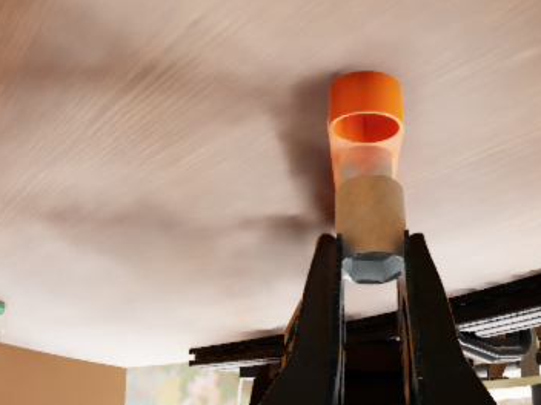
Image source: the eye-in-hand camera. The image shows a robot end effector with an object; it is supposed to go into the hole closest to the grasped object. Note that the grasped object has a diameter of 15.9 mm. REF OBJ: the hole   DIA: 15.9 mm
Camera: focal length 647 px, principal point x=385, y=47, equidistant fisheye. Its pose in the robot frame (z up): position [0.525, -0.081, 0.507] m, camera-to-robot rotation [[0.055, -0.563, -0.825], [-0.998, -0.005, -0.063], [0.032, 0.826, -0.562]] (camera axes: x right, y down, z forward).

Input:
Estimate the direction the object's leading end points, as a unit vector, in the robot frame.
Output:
[-0.25, 0.01, -0.97]
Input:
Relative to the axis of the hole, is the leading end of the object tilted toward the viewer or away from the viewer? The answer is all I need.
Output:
Away
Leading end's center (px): x=369, y=192
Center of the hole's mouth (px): x=366, y=128
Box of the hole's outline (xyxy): [333, 113, 398, 143]
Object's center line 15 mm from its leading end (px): x=372, y=247
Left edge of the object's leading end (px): x=335, y=193
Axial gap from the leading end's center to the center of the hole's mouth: 16.7 mm
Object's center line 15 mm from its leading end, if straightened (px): x=371, y=254
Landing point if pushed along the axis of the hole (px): x=368, y=129
